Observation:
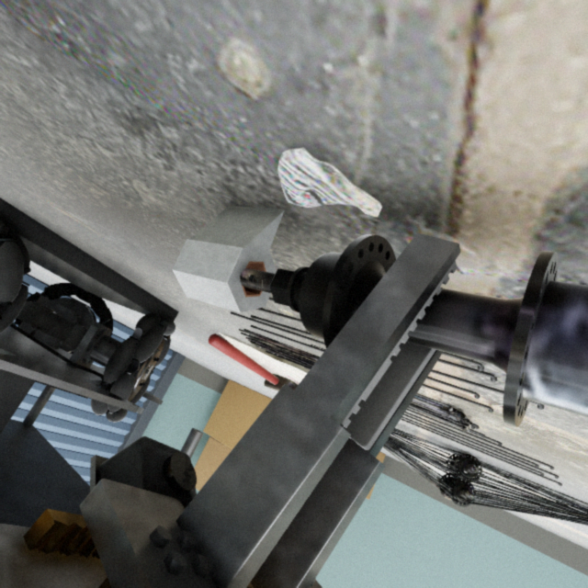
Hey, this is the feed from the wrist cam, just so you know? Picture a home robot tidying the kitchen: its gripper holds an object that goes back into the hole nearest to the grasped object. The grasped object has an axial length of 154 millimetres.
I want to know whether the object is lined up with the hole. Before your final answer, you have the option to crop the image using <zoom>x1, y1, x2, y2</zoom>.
<zoom>160, 160, 340, 340</zoom>
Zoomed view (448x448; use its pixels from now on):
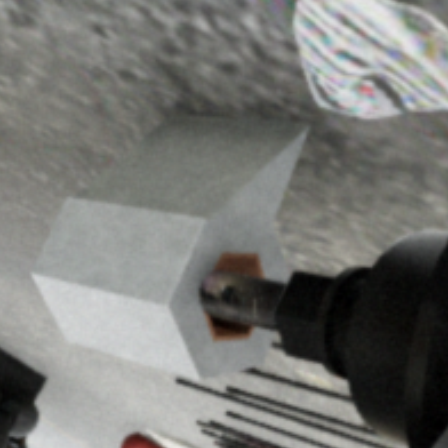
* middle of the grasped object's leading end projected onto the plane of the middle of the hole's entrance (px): (206, 291)
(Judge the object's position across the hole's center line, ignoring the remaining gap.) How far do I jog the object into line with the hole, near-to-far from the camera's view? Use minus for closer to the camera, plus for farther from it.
+7.1 mm
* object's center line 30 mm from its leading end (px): (360, 324)
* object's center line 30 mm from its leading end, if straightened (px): (361, 325)
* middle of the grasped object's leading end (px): (212, 292)
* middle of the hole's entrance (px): (236, 296)
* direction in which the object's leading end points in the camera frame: [-0.77, -0.18, 0.61]
